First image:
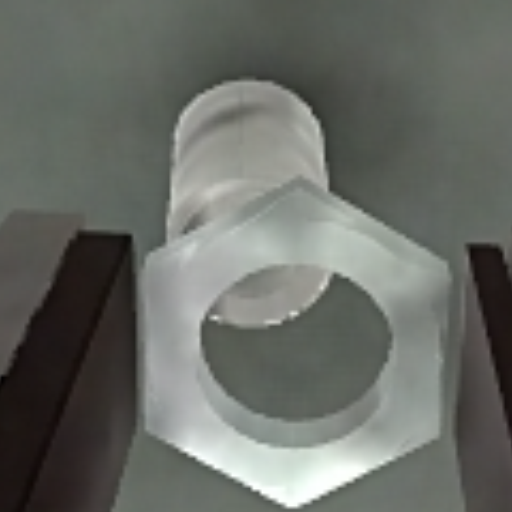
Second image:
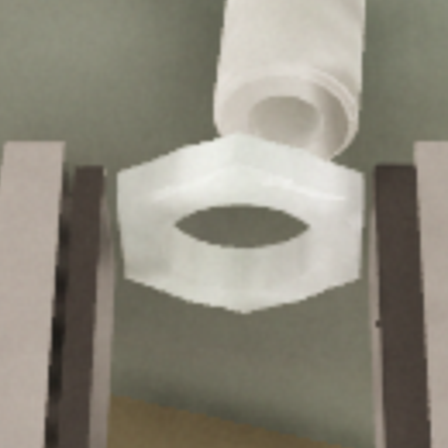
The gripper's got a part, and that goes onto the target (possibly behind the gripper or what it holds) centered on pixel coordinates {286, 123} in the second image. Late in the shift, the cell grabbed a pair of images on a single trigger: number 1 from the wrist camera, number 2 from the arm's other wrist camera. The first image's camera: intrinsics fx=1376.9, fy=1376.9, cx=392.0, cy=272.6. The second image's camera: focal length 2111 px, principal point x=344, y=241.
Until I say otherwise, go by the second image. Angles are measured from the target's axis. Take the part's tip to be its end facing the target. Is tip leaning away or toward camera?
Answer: toward
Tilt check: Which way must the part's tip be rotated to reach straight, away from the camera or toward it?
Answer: The tip must be rotated 9° away from the camera.
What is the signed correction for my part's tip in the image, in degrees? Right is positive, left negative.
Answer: 4°
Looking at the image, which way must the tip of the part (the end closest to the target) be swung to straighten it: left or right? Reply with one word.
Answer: right
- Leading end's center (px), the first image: x=296, y=334
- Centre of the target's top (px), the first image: x=250, y=259
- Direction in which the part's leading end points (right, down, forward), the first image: [-0.05, -0.34, 0.94]
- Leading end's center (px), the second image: x=242, y=206
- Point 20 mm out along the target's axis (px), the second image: x=267, y=327
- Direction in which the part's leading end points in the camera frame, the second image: [-0.01, -0.84, 0.54]
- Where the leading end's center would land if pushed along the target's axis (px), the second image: x=251, y=120
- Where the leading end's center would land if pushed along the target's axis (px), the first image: x=291, y=261
